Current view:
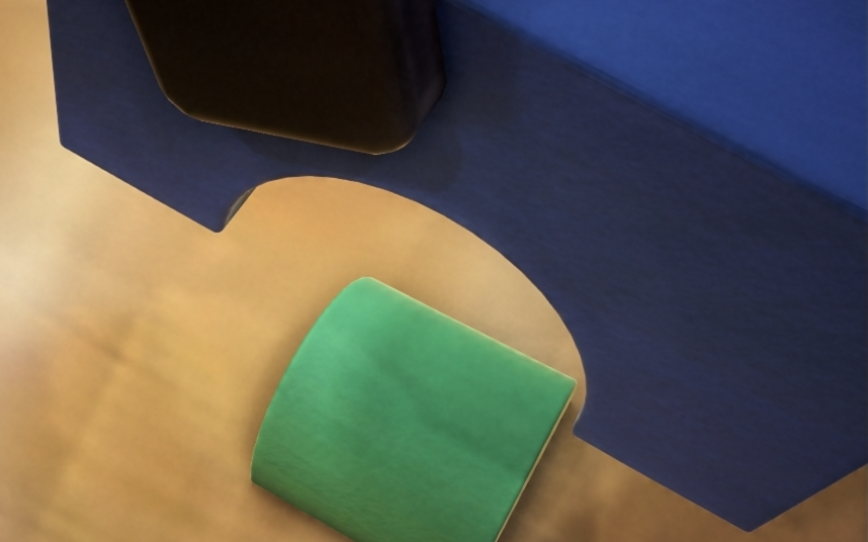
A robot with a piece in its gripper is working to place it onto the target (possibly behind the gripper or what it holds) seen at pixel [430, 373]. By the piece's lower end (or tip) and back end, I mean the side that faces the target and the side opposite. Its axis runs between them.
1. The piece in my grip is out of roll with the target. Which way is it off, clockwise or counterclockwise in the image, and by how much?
Counterclockwise, by 2°.
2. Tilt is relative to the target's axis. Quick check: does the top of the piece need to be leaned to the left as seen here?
Yes.
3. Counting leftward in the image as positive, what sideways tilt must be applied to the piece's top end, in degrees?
9°
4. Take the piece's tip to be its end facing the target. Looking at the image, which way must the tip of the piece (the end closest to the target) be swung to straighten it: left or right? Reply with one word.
right
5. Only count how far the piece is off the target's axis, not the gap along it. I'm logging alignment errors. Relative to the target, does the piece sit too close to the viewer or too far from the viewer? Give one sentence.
It sits too close to the viewer.
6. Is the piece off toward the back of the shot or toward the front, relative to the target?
Toward the front
